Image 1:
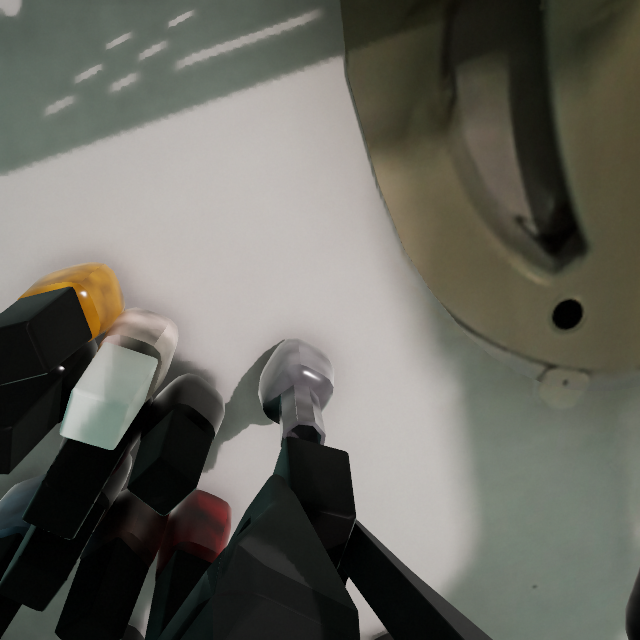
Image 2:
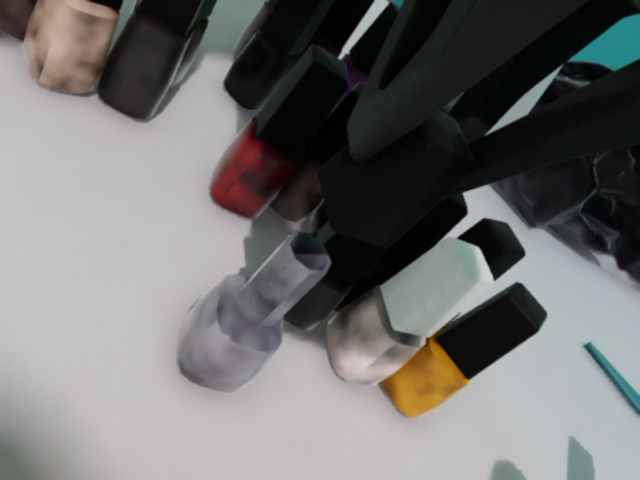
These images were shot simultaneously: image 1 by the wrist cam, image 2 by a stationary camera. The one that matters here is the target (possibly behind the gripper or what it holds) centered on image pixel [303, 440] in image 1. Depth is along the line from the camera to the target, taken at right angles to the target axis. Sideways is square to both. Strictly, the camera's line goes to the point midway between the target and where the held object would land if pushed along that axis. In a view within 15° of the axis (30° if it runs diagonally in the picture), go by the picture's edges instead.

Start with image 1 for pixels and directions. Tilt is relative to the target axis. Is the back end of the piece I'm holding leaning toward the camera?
Yes.

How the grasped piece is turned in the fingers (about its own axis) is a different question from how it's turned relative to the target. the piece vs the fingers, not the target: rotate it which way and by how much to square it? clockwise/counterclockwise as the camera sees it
clockwise, 15°

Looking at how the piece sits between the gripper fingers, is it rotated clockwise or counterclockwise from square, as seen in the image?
Counterclockwise

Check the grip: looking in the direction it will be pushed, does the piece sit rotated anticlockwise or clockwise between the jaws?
It sits rotated anticlockwise between the jaws.
